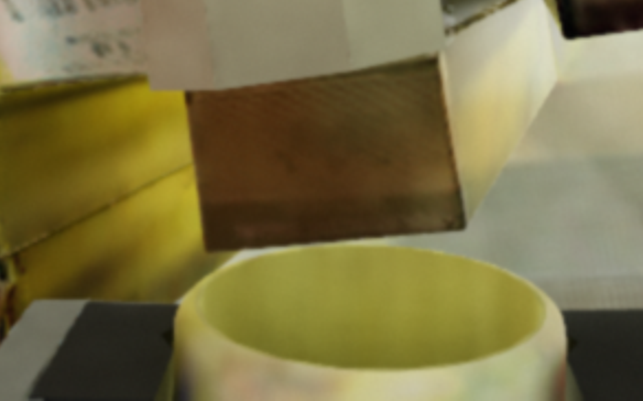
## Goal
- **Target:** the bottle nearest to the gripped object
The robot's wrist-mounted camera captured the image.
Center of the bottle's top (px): (306, 63)
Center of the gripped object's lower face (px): (370, 295)
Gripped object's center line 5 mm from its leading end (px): (368, 355)
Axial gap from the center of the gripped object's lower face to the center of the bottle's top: 20.7 mm
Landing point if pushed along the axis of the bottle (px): (337, 60)
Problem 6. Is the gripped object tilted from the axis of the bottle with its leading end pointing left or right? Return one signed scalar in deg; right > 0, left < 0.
10
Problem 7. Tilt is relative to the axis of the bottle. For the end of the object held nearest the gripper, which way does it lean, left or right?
left
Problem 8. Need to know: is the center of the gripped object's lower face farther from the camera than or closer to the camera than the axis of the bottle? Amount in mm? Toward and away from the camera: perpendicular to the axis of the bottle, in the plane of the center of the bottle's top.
Unclear from this view: probably between 10.0 mm closer and 0.0 mm. I'd look again from closer, or from another side.
